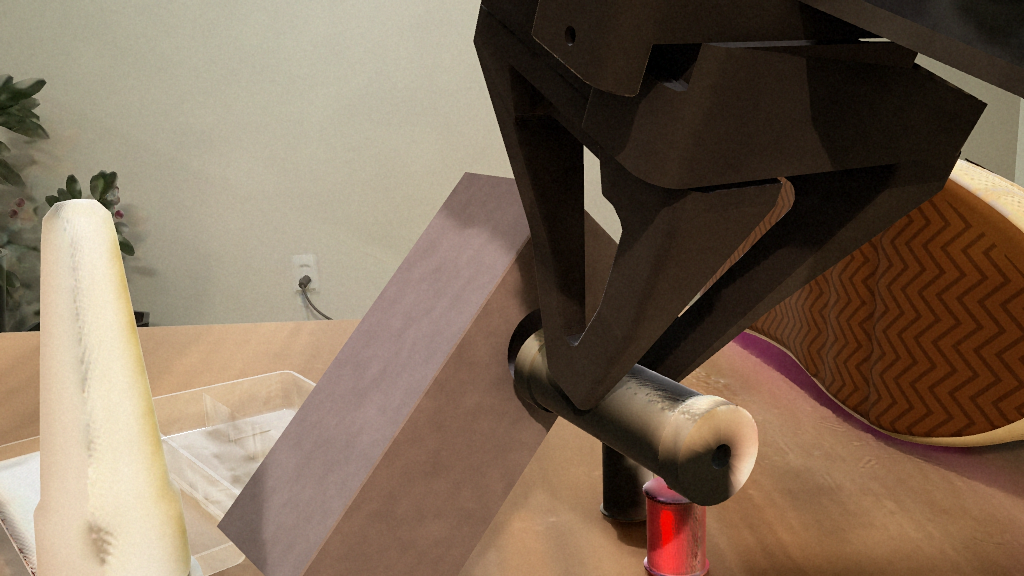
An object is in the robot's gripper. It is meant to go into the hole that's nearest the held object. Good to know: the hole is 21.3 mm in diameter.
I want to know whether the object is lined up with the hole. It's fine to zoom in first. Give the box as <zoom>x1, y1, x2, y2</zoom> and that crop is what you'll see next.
<zoom>410, 190, 790, 570</zoom>
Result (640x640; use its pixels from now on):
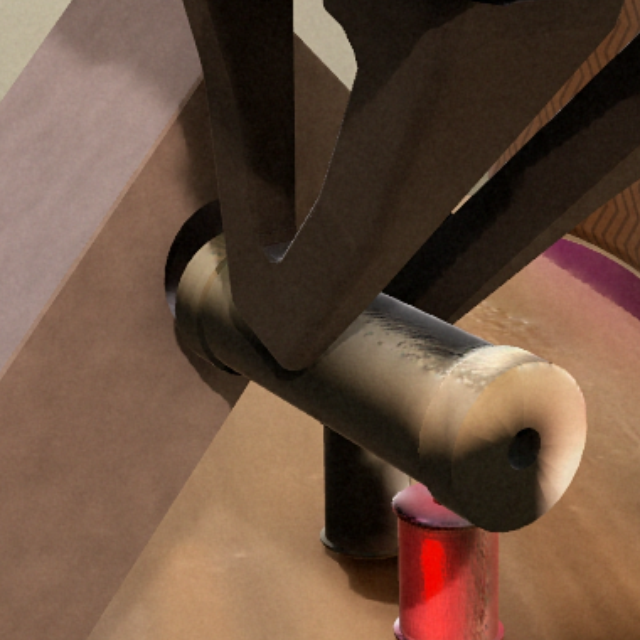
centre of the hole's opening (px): (223, 268)
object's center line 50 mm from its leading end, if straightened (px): (482, 386)
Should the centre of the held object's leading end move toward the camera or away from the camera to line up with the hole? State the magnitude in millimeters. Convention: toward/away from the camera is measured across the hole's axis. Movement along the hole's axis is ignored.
away, 1 mm
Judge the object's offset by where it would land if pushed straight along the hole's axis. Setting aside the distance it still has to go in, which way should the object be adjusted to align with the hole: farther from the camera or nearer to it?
Farther
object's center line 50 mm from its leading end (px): (456, 413)
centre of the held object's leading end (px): (233, 294)
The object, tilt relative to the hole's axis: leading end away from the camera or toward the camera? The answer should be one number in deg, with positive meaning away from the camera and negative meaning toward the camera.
3
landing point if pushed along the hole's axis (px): (210, 285)
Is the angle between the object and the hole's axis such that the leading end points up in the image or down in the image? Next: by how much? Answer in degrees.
up, 5°
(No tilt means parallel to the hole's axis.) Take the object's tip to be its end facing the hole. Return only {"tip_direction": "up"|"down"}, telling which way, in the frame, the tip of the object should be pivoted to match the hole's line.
{"tip_direction": "down"}
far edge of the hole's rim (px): (275, 287)
